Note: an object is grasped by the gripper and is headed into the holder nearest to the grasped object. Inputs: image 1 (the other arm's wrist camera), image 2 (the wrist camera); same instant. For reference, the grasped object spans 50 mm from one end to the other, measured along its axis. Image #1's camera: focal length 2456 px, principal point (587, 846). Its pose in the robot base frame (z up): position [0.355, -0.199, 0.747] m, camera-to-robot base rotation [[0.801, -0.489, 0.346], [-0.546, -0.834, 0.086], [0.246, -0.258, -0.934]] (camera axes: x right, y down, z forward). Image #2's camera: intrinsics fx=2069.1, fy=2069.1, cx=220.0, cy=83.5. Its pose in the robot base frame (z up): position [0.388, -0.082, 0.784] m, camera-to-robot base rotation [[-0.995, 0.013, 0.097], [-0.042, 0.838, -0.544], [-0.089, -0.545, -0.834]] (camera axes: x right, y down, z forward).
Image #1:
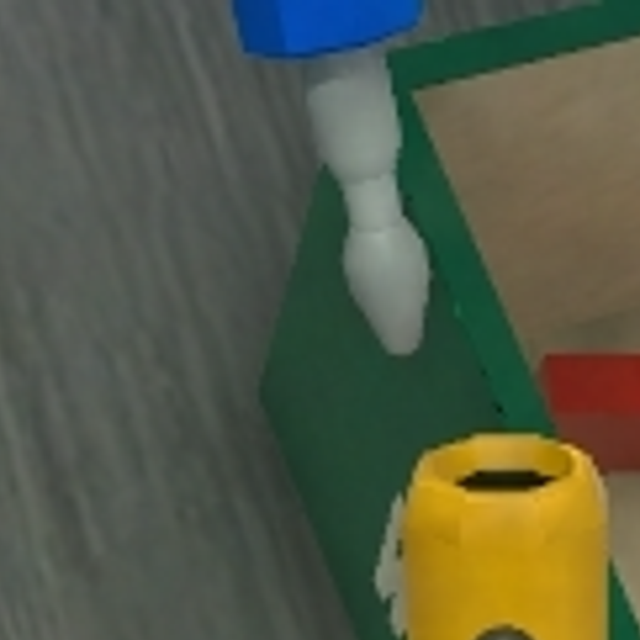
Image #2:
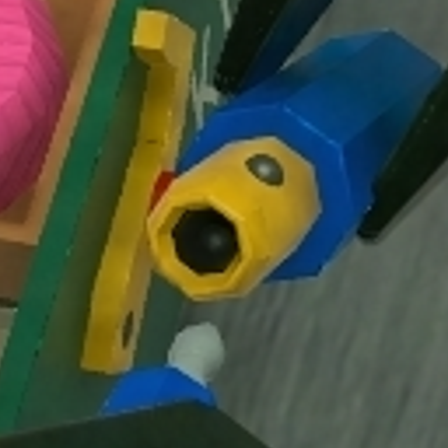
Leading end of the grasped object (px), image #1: (404, 352)
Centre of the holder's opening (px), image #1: (505, 466)
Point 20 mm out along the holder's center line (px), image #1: (485, 88)
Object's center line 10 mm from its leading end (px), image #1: (365, 170)
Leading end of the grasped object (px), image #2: (208, 331)
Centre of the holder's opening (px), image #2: (199, 244)
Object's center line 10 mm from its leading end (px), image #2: (183, 381)
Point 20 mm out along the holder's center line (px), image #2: (115, 321)
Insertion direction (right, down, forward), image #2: [0.32, -0.23, 0.92]
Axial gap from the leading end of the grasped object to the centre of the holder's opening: 5.4 mm
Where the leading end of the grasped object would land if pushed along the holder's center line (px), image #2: (228, 310)
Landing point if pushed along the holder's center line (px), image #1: (411, 447)
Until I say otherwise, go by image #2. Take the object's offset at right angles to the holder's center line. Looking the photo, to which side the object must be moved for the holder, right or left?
Left
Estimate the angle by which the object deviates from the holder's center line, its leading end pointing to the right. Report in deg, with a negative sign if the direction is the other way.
-7.2
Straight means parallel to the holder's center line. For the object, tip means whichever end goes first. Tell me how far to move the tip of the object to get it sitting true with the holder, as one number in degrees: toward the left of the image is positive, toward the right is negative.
-7.2°
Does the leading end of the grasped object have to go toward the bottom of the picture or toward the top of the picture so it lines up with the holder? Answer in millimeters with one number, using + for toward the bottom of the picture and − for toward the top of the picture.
-5.7
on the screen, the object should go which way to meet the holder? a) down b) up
b
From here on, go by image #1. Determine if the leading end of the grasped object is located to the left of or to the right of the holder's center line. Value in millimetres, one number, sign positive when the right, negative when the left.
-5.1
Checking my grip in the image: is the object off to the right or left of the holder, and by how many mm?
Left, 5.1 mm
